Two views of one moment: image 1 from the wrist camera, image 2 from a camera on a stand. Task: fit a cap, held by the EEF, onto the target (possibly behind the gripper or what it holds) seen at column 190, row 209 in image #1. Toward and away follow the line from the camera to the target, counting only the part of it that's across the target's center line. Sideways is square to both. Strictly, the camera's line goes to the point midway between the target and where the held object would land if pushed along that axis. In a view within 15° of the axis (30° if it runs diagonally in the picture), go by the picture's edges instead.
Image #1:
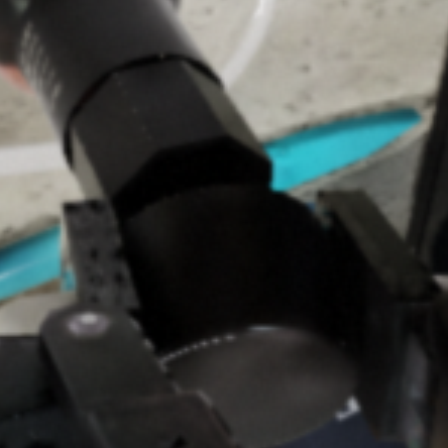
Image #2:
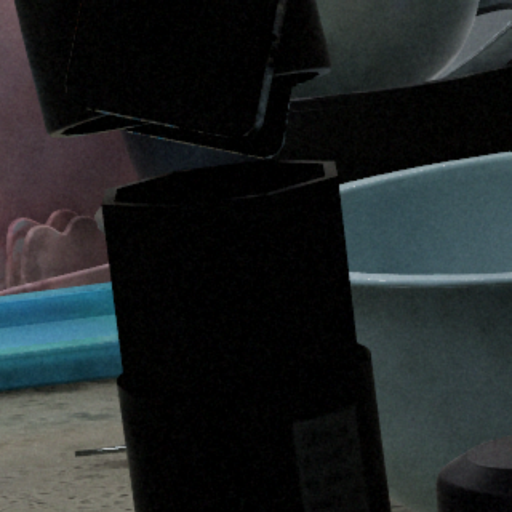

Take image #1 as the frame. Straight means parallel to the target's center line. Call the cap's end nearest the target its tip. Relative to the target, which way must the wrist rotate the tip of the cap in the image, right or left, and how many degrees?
Left, 13 degrees
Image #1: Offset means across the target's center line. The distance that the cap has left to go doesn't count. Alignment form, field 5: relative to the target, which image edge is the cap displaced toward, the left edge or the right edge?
Left edge
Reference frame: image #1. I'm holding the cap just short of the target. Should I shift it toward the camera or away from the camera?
I should shift it toward the camera.
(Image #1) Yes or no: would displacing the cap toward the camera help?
Yes
